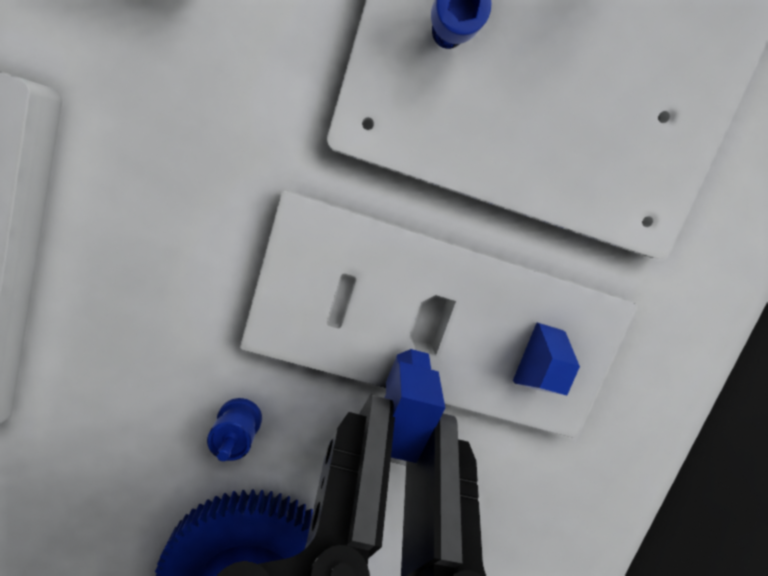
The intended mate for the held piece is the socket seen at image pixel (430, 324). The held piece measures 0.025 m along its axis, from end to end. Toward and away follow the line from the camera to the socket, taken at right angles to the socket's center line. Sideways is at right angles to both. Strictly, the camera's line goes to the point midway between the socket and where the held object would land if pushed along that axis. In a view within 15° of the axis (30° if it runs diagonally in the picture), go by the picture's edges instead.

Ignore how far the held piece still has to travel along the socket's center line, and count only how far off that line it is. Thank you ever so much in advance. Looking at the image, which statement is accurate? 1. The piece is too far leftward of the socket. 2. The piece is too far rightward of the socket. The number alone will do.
1
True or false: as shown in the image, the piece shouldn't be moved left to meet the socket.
True
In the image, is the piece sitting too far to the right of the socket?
No
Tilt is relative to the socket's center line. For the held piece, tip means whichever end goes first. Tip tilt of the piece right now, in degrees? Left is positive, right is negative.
-8°
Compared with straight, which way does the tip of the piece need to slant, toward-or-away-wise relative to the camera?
Away from the camera
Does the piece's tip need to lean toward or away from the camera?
It needs to lean away from the camera.
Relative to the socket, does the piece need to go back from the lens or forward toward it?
Forward toward the lens, 11 mm.
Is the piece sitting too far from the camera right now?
Yes
